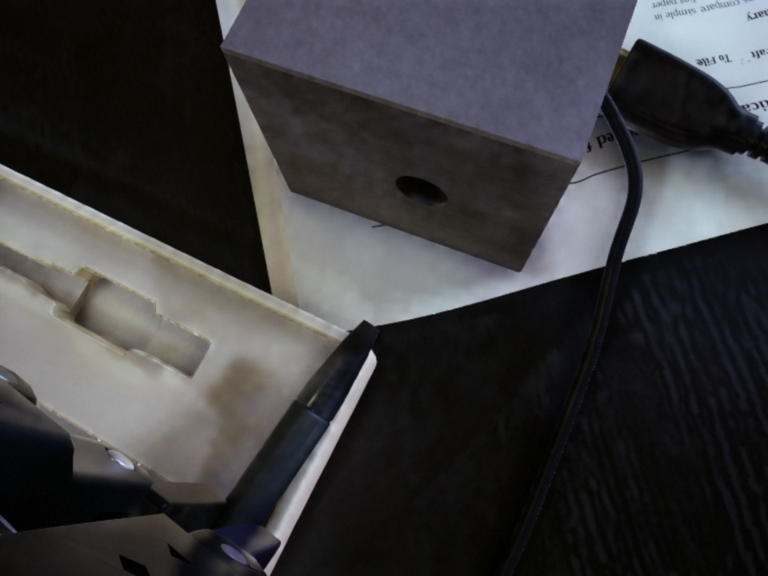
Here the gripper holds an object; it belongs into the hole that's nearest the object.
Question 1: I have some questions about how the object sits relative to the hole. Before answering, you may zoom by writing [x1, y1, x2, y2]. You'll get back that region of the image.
[220, 160, 600, 540]
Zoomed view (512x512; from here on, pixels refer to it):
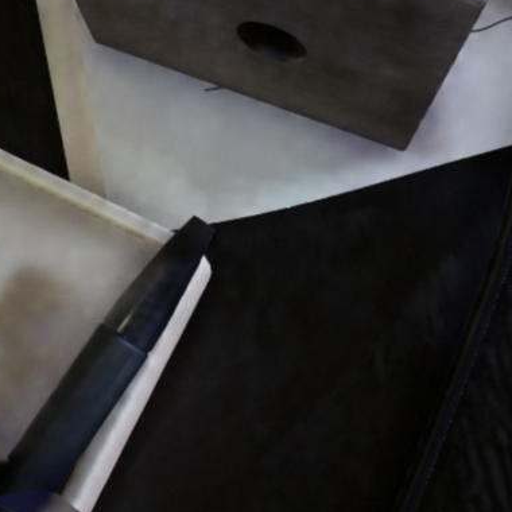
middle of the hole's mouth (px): [271, 42]
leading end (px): [204, 222]
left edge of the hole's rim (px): [236, 28]
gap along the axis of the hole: 32 mm
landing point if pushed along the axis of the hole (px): [276, 48]
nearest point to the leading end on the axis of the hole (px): [198, 217]
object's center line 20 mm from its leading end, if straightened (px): [154, 342]
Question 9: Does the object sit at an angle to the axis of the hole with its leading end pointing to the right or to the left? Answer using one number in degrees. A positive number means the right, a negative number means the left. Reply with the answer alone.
11.6
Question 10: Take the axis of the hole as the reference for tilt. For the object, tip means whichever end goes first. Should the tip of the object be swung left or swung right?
It should be swung left.
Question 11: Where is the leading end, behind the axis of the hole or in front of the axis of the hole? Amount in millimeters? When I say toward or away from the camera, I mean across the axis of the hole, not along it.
1 mm behind
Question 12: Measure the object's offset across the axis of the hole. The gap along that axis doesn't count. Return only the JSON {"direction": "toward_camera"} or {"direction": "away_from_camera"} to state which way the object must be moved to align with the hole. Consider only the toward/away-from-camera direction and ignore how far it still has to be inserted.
{"direction": "toward_camera"}
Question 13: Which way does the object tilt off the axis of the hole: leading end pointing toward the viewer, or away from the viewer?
toward
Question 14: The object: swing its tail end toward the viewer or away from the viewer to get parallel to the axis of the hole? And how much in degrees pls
5.9° toward
